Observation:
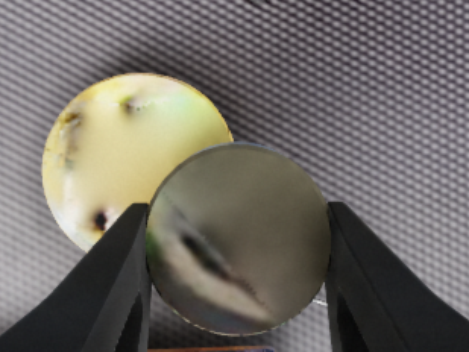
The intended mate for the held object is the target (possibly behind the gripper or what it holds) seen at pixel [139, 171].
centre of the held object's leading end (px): [237, 225]
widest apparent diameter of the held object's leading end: 169 px
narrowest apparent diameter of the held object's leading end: 168 px
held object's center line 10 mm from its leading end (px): [238, 241]
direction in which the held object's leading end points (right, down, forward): [0.00, 0.00, 1.00]
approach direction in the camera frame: [-0.01, -0.03, 1.00]
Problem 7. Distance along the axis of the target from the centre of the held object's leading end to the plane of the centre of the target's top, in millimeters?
Can't tell exactly from nearly end-on: probably 2 to 15 mm. A side view would settle it.
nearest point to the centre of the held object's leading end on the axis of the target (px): [132, 181]
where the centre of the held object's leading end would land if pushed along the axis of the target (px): [236, 212]
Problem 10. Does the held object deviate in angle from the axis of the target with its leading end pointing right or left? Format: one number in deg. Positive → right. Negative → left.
0
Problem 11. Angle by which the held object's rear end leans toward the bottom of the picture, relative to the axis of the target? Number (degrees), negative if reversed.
-1
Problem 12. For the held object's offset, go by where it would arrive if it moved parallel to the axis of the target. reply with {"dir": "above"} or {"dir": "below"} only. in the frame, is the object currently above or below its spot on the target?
{"dir": "below"}
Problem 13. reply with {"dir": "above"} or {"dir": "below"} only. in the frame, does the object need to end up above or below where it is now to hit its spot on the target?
{"dir": "above"}
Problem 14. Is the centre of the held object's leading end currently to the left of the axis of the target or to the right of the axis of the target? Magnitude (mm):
right, 19.2 mm
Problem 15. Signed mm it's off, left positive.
-19.2 mm
